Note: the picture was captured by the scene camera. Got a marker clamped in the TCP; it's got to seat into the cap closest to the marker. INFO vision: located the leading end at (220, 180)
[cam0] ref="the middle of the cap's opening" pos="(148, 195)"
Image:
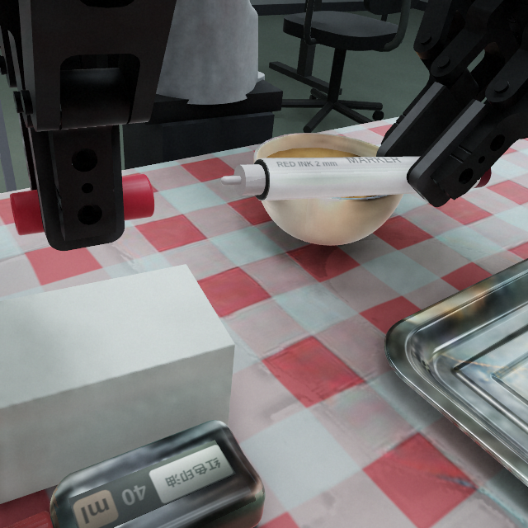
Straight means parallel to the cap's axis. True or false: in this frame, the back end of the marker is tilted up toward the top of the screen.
False
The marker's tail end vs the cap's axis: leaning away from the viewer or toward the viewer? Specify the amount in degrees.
1 degree toward
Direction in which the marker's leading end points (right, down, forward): [-0.90, 0.09, -0.43]
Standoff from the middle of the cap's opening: 24 mm
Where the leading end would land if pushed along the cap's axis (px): (150, 190)
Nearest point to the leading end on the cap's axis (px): (217, 185)
